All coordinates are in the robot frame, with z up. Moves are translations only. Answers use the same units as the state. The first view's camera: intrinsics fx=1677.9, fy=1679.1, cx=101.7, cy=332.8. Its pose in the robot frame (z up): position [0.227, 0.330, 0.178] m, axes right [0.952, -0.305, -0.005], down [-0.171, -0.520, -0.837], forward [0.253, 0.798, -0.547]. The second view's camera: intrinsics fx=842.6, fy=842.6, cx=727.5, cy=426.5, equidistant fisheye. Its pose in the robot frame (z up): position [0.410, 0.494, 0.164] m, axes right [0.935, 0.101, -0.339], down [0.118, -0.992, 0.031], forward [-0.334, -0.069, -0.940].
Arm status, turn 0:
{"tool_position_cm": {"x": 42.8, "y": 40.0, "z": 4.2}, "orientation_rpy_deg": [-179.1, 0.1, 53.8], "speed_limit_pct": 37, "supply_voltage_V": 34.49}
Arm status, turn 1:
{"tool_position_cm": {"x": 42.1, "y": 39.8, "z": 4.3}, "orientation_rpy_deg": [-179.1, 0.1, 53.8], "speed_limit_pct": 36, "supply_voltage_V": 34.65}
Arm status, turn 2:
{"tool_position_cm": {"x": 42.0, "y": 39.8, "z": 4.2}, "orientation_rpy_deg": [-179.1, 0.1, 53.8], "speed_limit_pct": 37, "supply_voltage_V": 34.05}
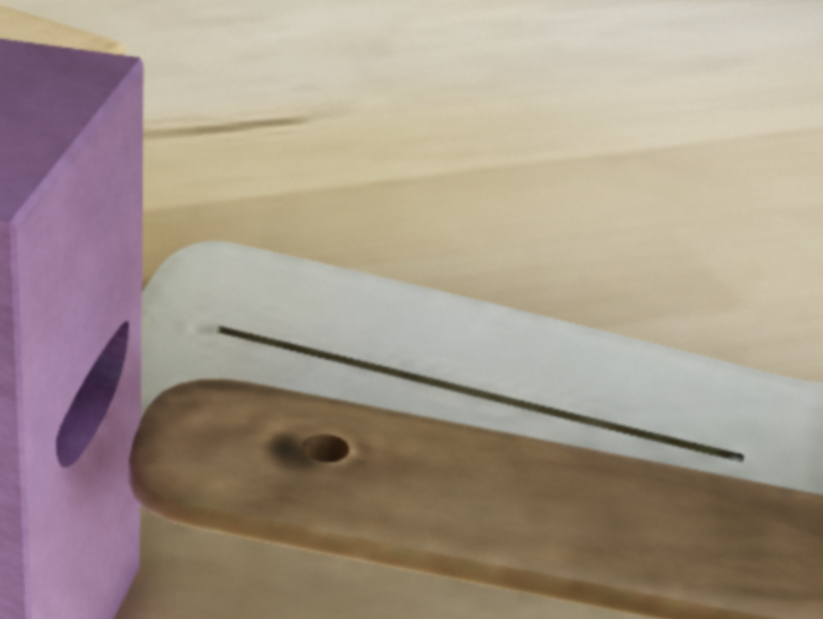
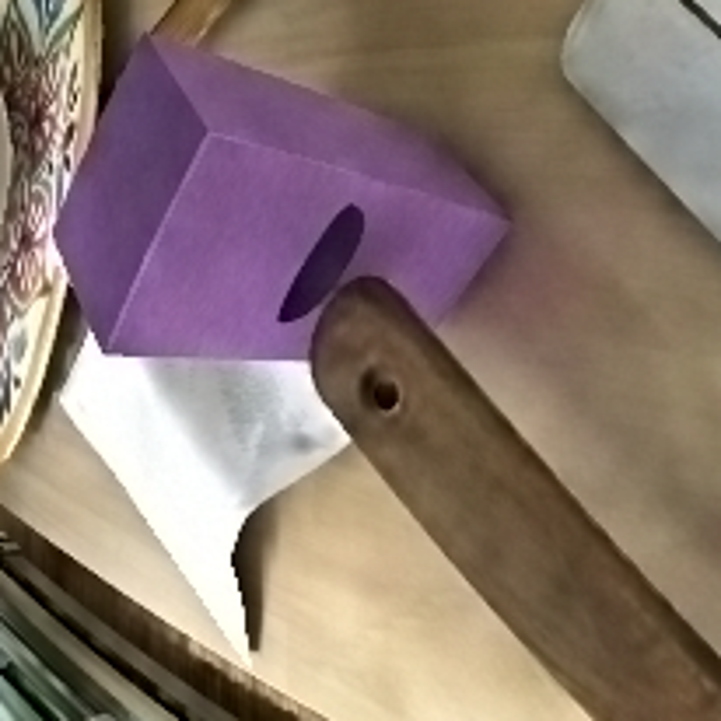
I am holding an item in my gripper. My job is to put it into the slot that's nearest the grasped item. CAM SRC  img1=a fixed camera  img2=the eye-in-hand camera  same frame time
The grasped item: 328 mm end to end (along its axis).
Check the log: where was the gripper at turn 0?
{"x": 42.8, "y": 40.0, "z": 4.2}

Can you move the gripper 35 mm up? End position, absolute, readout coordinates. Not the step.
{"x": 42.0, "y": 39.8, "z": 7.7}

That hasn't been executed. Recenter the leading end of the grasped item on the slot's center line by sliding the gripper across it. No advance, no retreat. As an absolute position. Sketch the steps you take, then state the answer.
Now at {"x": 42.0, "y": 39.8, "z": 4.2}
Move by {"x": 0.3, "y": 0.4, "z": 0.2}
x: 42.0 + 0.3 = 42.3
y: 39.8 + 0.4 = 40.2
z: 4.2 + 0.2 = 4.4
Final answer: {"x": 42.3, "y": 40.2, "z": 4.4}
